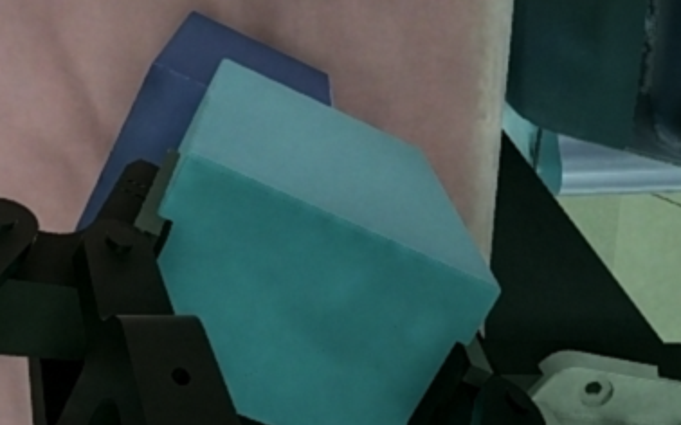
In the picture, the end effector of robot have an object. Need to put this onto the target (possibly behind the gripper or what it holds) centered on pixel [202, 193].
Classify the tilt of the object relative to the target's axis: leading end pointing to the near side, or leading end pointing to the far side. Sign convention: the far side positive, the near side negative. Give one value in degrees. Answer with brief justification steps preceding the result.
Leading end at (276,196)
50 mm back along its center line: (274,300)
If it were straight, that would be at (266,313)
The difference has a component of 13.3 px to the near side
At about 3.52 px/mm, that's 13.3 / 3.52 = 3.8 mm
Its tail end leans asin(3.8 / 50) = 4° that way, so its leading end points to the far side
Answer: 4
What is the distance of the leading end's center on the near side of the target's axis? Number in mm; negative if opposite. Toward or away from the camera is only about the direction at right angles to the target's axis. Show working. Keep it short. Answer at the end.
Leading end at (276,196), target at (202,193)
Gap along the axis ≈ 6.3 mm
Pushed straight on, it lands at (277,186)
Its miss has a component of 19.8 px to the near side
Scale that way ≈ 2.65 px/mm
Offset = 19.8 / 2.65 = 7.5 mm
Answer: 7.5
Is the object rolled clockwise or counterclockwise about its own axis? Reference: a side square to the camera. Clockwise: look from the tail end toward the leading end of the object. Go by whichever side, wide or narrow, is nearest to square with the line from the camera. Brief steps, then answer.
Across its leading end, its midline runs from (176,152) to (372,238)
Square to the camera, that would run from (166,196) to (384,196)
So it's rolled about 25° clockwise
Answer: Clockwise
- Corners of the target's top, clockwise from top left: (151,60), (340,146), (247,310), (69,237)
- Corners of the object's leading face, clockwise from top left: (223,56), (422,148), (324,324), (131,244)
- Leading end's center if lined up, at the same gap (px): (199,204)
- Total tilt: 5°
